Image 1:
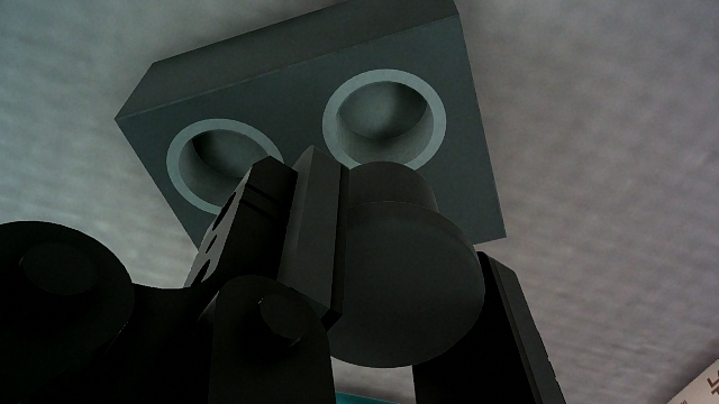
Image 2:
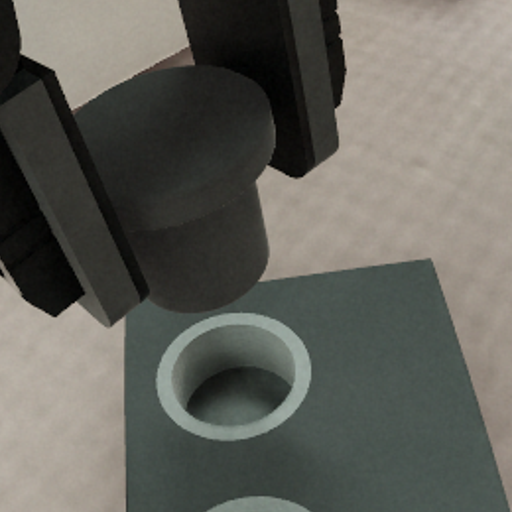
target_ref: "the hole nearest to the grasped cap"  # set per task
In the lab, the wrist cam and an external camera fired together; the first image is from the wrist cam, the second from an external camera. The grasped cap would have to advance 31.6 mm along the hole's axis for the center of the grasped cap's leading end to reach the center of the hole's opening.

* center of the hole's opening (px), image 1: [384, 127]
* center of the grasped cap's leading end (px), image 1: [380, 206]
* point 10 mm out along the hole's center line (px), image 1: [385, 149]
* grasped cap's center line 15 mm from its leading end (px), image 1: [383, 253]
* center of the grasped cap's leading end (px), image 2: [203, 265]
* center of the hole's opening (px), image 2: [233, 372]
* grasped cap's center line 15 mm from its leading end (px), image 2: [179, 193]
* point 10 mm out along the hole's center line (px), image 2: [226, 340]
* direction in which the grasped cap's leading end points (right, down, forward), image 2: [0.18, 0.61, 0.77]
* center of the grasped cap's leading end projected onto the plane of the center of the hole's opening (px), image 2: [229, 381]
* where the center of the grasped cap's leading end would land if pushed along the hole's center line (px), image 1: [375, 126]

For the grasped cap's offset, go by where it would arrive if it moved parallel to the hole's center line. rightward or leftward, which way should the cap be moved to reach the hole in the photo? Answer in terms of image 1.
rightward

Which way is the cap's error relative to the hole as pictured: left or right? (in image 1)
Left

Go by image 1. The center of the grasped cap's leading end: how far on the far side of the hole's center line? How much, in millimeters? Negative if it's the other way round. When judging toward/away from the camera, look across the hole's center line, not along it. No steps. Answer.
0

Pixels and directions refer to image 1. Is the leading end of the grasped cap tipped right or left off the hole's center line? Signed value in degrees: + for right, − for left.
0

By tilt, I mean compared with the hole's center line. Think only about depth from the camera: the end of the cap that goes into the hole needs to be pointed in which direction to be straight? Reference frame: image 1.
Toward the camera

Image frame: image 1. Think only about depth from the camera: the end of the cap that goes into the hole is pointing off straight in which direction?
Away from the camera

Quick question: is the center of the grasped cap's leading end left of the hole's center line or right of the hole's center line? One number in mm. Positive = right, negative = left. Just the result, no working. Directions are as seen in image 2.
-1

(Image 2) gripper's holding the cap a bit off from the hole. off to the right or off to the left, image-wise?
to the left
